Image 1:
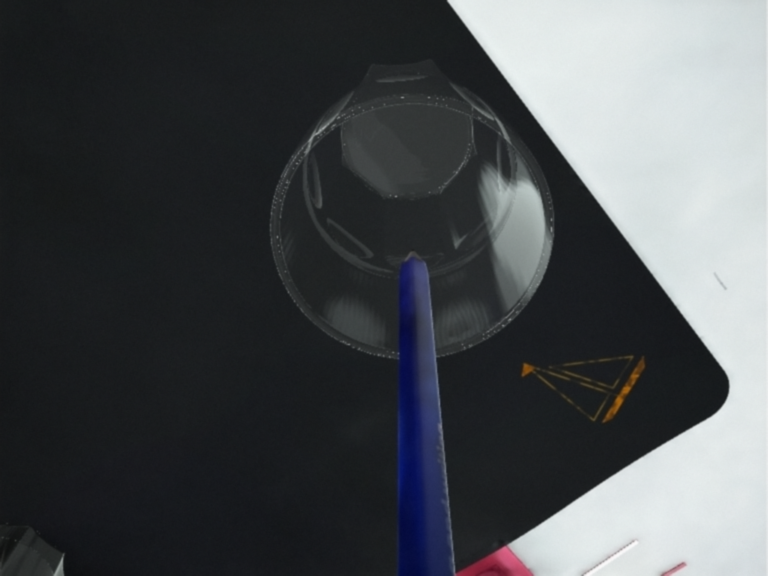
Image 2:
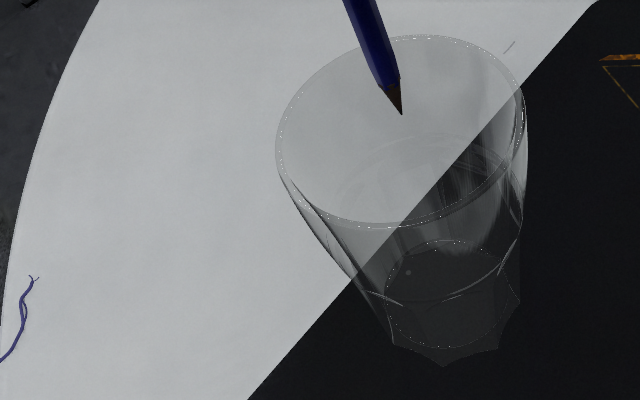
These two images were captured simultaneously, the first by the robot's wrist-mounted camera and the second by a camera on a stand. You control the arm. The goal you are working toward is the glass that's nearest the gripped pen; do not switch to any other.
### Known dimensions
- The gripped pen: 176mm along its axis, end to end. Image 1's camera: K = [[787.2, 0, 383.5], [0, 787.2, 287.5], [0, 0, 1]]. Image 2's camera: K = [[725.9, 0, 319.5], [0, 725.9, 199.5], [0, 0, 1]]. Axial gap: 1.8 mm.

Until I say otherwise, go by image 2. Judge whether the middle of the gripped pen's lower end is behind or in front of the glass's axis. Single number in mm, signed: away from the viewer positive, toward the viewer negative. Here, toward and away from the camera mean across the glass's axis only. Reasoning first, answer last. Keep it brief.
Image 2: leading end at (401, 114), glass at (394, 122)
Image 1: leading end at (412, 249), glass at (411, 237)
Let g be the gap along the axis, d the offset away from image 2's camera, and s the offset to the right in image 2
s ≈ 2.9 mm
In image 2 it looks 1.4 mm out along the axis: 0.68 g + 0.73 d - 0.01 s = 1.4
In image 1 it looks 0.1 mm across the axis (right is positive): 1.0 d - 0.05 s = 0.1
Solving: g = 1.8 mm, d = 0.2 mm
Answer: +0.2
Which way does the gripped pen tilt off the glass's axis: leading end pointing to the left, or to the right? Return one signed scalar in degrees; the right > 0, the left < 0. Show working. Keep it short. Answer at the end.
Leading end at (401, 114)
30 mm back along its center line: (375, 44)
If it were straight, that would be at (381, 42)
The difference has a component of 6.2 px to the left
At about 3.7 px/mm, that's 6.2 / 3.7 = 1.7 mm
Its tail end leans asin(1.7 / 30) = 3° that way, so its leading end points to the right
Answer: +3
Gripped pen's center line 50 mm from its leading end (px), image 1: (416, 326)
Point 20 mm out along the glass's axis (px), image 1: (413, 266)
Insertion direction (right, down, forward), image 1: [0.01, -0.42, 0.91]
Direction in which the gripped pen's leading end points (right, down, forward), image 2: [0.33, 0.55, 0.77]
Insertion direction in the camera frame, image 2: [0.28, 0.57, 0.77]
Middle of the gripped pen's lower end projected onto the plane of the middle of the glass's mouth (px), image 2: (402, 118)
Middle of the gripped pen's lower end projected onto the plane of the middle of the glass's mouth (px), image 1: (412, 247)
